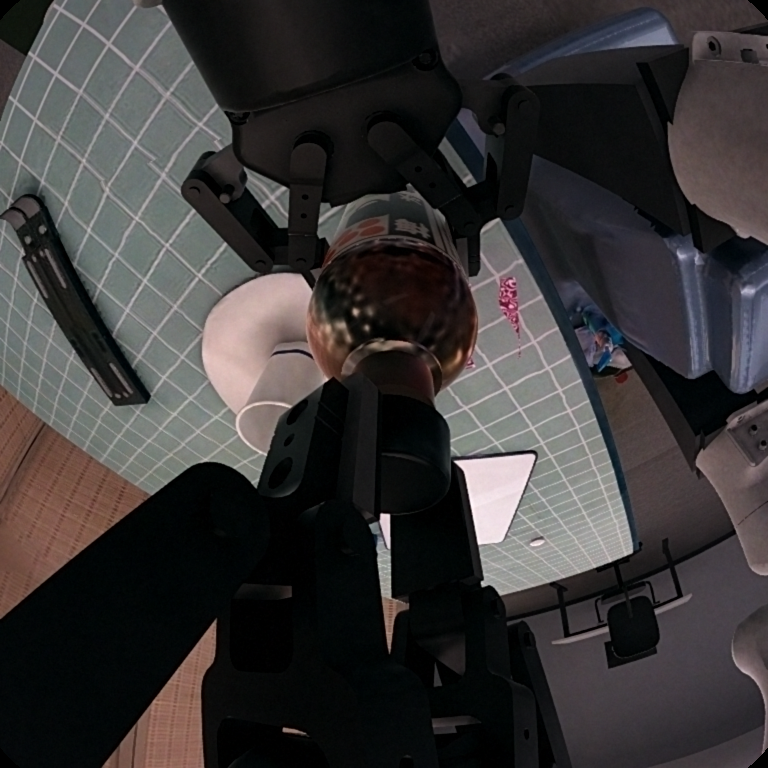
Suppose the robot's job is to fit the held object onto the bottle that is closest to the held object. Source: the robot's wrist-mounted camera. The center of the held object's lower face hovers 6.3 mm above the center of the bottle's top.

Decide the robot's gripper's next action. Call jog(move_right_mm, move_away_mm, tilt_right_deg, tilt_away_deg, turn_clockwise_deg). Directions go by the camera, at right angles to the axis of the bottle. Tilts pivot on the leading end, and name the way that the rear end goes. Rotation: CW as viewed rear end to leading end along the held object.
jog(-0.4, -0.2, 5, 1, 0)
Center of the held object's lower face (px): (392, 435)
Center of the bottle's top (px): (391, 417)
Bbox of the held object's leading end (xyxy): [335, 393, 450, 468]
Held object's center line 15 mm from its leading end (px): (387, 482)
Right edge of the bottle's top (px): (436, 417)
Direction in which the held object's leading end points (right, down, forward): [0.10, -0.67, 0.74]
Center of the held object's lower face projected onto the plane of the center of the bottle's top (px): (392, 417)
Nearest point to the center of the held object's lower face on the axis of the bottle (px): (391, 434)
